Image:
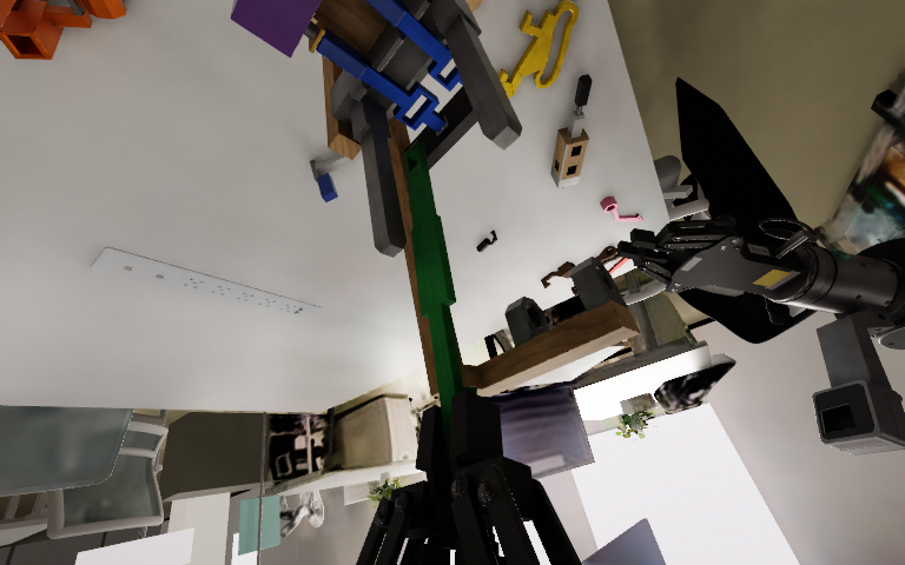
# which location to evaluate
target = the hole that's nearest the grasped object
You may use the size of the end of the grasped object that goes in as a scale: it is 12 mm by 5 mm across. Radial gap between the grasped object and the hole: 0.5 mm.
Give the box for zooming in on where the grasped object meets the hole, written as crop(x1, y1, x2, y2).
crop(360, 100, 500, 240)
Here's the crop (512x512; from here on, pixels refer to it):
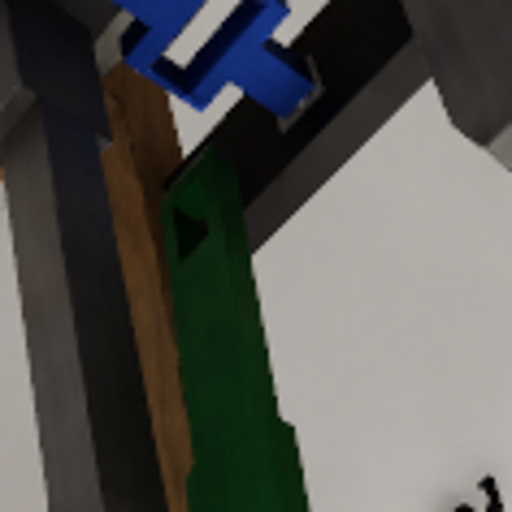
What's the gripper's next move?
Tilt the grasped object's back end 3° to the right and 3° away from the viewer, pivoting on its leading end. Shift the grasped object 6.8 mm to the right and 4.7 mm toward the viewer. Then guide it straight in.
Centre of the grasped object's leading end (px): (194, 168)
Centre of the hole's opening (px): (207, 37)
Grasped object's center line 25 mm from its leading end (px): (211, 282)
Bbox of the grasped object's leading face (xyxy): [164, 139, 224, 197]
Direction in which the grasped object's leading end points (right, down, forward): [-0.16, -0.83, 0.53]
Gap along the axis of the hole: 22.5 mm
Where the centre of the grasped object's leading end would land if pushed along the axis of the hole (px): (171, 75)
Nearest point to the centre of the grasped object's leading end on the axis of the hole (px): (232, 131)
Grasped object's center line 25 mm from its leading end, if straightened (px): (223, 286)
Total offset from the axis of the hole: 8.3 mm
